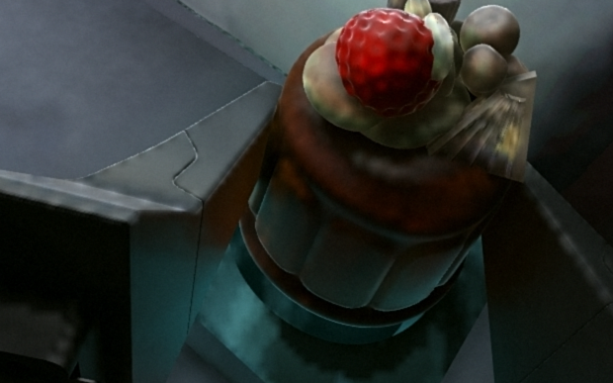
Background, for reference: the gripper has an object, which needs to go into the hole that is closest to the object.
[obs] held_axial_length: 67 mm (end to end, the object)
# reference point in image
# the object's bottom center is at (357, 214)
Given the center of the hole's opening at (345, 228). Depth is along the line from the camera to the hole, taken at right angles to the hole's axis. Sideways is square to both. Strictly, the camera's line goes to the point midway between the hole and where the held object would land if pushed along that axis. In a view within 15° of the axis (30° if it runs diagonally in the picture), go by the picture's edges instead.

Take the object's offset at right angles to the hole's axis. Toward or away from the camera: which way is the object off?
Away from the camera
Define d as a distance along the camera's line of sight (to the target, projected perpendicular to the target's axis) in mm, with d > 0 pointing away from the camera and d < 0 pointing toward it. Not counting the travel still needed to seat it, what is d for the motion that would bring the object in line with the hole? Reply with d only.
-0.7
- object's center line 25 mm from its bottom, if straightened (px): (391, 165)
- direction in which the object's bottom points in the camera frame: [-0.24, 0.55, 0.80]
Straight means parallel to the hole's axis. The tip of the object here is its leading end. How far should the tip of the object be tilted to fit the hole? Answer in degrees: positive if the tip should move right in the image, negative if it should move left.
-4°
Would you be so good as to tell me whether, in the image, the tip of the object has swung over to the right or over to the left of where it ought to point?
It has swung 4° over to the right.
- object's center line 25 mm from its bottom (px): (385, 161)
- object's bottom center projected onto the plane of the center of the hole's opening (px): (348, 227)
